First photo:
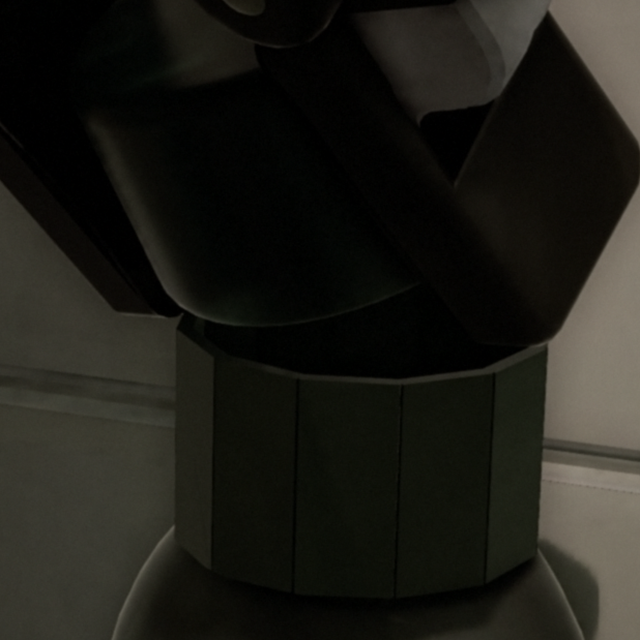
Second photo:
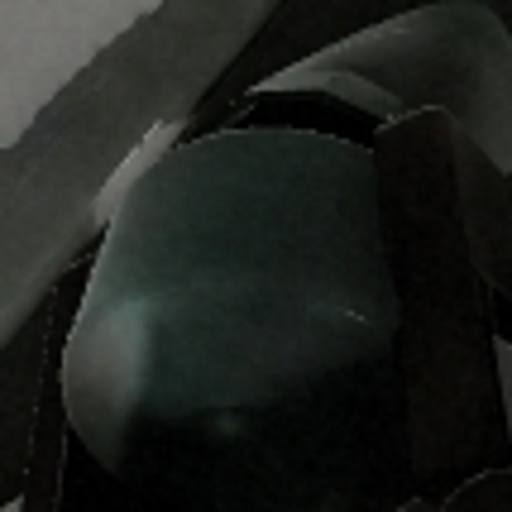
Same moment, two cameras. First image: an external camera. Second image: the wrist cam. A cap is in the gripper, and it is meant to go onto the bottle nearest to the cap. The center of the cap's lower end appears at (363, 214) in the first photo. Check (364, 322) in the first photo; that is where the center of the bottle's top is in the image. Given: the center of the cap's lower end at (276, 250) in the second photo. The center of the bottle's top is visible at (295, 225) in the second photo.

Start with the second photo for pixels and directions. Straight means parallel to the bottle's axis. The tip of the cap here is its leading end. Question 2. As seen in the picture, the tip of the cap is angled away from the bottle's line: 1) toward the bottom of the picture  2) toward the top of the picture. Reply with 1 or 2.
2
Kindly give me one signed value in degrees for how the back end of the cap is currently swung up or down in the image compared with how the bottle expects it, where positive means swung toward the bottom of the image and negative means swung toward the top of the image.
+26.6°
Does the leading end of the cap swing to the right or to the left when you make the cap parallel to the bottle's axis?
right
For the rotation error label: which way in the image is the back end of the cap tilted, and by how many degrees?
Right, 3.7°
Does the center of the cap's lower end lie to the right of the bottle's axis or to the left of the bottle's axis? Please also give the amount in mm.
0.2 mm left
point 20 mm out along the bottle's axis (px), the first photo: (369, 99)
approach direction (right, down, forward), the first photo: [-0.02, 0.95, 0.31]
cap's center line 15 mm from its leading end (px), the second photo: (257, 357)
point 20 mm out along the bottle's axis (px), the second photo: (257, 277)
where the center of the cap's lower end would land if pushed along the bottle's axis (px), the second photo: (294, 227)
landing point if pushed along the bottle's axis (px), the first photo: (361, 321)
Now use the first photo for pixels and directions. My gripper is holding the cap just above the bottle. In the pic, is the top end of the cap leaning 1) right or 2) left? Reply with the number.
2
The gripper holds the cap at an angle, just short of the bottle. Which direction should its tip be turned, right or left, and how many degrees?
Left, 23.4 degrees
